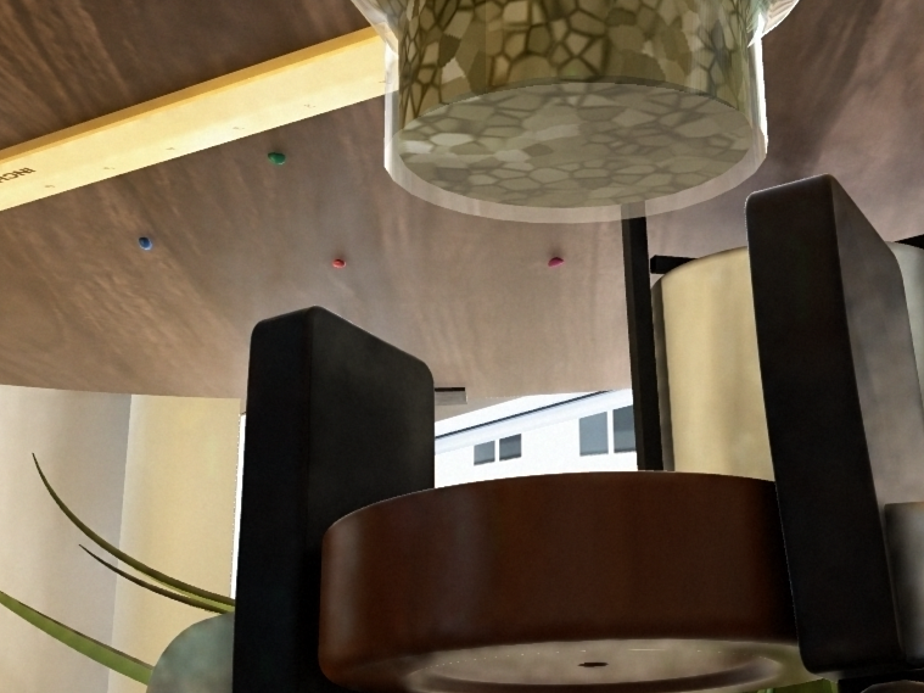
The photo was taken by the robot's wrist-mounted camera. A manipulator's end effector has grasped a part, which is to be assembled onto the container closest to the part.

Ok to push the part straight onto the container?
Not yet. Tilt the part's rear end 6° away from the camera, pivoting on its leading end. Shift the part 4.0 mm away from the camera. Then slide it straight on.
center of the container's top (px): (575, 163)
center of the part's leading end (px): (589, 535)
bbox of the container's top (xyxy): [386, 82, 765, 225]
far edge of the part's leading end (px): (590, 584)
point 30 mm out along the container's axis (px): (585, 476)
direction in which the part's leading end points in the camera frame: [-0.02, -0.92, 0.39]
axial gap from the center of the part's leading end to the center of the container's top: 35.7 mm
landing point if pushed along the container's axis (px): (576, 147)
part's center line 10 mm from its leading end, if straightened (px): (593, 656)
